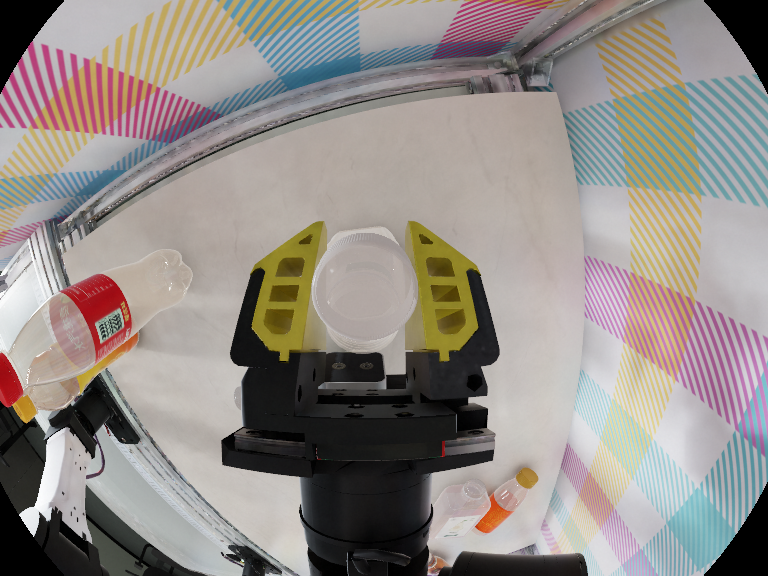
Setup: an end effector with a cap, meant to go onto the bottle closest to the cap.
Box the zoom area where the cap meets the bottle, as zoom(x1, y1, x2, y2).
zoom(240, 140, 490, 390)
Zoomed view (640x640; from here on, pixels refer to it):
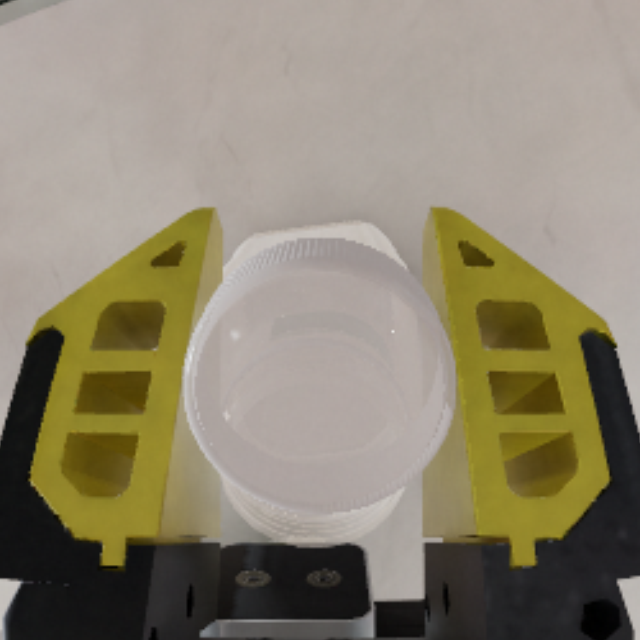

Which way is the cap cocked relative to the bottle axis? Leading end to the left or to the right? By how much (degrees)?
1 degree right

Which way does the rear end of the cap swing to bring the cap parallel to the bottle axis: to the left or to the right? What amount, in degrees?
1 degree right

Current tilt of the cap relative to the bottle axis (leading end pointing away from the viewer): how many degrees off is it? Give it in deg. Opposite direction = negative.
-2

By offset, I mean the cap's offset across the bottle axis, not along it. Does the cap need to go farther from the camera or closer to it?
Farther from the camera, by 24.0 mm.

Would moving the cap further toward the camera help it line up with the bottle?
No

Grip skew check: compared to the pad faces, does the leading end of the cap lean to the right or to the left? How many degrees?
0 degrees
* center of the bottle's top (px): (314,466)
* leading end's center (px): (320,360)
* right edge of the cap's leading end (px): (445,362)
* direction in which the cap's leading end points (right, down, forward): [-0.05, -0.35, 0.94]
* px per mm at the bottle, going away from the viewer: 4.9
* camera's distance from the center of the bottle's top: 14.2 cm
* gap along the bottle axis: 12.1 mm
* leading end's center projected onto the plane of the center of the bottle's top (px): (320,341)
